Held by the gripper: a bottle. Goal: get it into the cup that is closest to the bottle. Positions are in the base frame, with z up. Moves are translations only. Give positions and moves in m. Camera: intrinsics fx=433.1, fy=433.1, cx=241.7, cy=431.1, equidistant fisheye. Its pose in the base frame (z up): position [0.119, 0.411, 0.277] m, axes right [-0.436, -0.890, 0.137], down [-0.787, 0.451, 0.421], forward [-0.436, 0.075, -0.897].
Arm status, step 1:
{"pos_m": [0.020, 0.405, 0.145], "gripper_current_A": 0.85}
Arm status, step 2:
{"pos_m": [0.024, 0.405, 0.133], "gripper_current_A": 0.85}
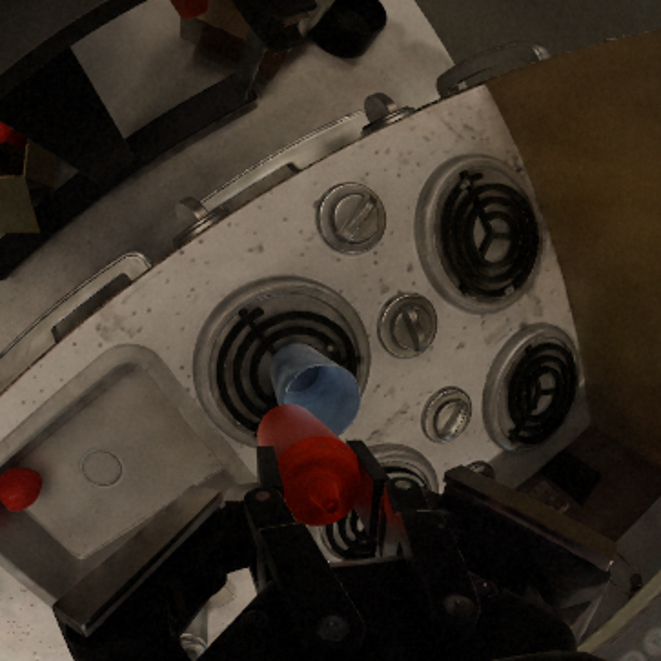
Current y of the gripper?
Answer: 0.405
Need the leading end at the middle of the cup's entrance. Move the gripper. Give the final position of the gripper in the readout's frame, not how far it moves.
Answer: [0.023, 0.380, 0.119]
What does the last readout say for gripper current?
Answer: 0.85 A
